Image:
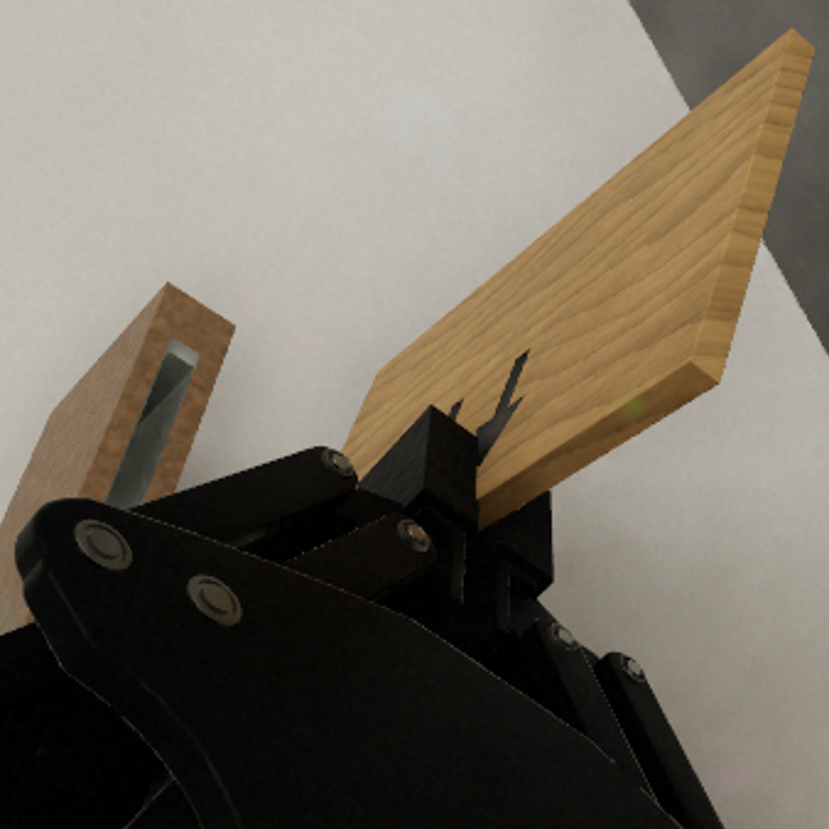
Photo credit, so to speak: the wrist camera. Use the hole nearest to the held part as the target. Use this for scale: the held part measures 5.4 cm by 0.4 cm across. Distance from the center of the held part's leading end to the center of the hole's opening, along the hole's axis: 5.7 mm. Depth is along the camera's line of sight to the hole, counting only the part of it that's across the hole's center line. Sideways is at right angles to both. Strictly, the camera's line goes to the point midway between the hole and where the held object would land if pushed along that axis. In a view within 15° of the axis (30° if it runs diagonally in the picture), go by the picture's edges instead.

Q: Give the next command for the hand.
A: Swing the held part's tail end 6° farther from the camera, pivoting on its leading end. Turn it 5° counterclockwise, as seen from its tail end. Move the held part 20.0 mm up in the image and 22.7 mm closer to the camera. Then push it straight in.

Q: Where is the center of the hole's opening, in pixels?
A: (126, 496)

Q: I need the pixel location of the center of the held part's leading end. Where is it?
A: (328, 506)

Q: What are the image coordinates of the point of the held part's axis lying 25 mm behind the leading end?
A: (420, 439)

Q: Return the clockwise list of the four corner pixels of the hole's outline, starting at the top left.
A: (167, 350), (194, 367), (78, 664), (46, 647)

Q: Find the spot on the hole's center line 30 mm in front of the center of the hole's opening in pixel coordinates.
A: (234, 392)

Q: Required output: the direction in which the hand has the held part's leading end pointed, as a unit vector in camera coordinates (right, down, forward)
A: [-0.53, 0.34, 0.77]

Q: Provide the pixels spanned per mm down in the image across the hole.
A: 7.3

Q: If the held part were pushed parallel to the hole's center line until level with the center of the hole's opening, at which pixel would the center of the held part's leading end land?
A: (308, 523)

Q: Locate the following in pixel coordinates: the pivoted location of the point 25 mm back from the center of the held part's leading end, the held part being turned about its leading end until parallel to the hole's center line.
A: (428, 428)
